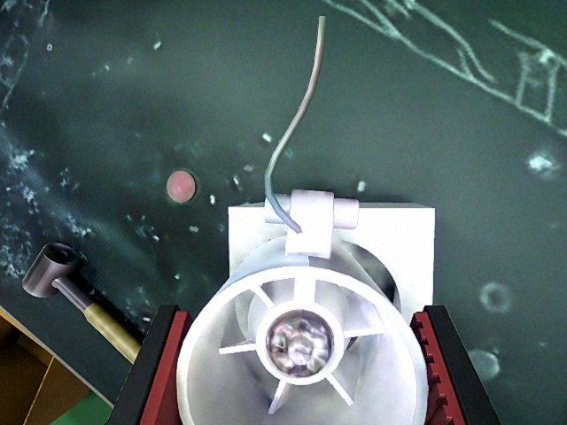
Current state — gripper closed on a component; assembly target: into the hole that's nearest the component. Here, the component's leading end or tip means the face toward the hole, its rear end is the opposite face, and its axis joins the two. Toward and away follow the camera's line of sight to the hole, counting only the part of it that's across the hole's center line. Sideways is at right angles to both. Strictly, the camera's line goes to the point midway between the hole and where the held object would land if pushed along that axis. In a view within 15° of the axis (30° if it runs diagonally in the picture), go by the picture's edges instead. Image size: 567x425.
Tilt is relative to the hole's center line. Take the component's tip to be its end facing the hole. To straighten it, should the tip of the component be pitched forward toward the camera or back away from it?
The tip should be pitched forward toward the camera.
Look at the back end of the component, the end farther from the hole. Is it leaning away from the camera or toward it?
Toward it
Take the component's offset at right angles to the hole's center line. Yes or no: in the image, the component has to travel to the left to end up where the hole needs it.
No
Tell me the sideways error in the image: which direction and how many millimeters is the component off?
Left, 10.9 mm
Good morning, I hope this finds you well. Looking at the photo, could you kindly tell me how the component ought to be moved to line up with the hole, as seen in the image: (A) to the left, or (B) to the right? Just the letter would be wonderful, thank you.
B
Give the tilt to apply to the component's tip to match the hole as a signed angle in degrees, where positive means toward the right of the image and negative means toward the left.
+10°
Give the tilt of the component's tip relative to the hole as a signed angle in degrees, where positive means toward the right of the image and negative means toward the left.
-10°
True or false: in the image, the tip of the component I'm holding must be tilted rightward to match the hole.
True
